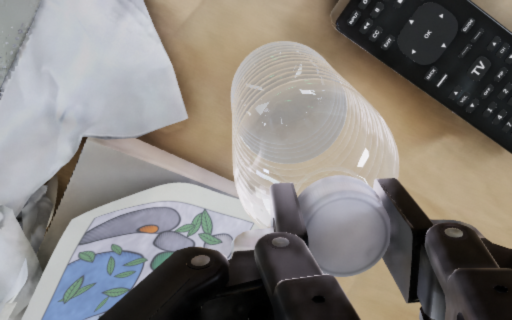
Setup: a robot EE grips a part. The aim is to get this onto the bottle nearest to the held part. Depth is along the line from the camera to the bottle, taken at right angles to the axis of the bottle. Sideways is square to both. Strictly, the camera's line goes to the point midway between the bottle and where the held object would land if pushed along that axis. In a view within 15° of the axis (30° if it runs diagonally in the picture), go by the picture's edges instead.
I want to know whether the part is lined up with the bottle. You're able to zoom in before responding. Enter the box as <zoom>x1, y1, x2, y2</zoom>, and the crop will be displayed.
<zoom>250, 120, 390, 260</zoom>
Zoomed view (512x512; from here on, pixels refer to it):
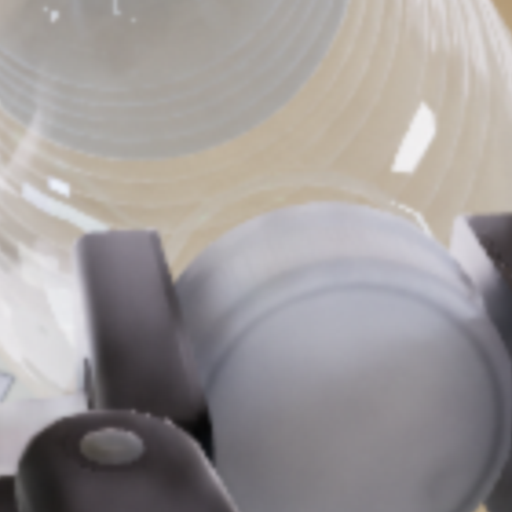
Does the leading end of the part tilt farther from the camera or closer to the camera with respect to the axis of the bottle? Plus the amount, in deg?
Farther, 1 degree
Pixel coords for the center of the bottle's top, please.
(300, 326)
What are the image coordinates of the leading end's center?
(317, 363)
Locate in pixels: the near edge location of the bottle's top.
(241, 188)
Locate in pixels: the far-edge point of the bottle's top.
(356, 457)
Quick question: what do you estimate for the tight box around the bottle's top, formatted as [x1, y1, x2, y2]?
[141, 175, 458, 468]
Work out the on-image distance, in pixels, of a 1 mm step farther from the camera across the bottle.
10.5
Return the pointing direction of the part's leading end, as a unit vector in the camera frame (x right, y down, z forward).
[-0.05, -0.31, 0.95]
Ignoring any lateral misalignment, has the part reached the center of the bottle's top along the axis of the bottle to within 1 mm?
No
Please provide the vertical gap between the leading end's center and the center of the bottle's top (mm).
8 mm
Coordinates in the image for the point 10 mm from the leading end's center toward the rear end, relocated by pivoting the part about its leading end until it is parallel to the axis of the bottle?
(341, 418)
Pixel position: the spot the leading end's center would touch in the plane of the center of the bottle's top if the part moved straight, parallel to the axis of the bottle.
(300, 324)
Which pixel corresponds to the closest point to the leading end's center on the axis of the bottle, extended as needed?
(317, 364)
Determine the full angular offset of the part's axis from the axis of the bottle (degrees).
1 degree
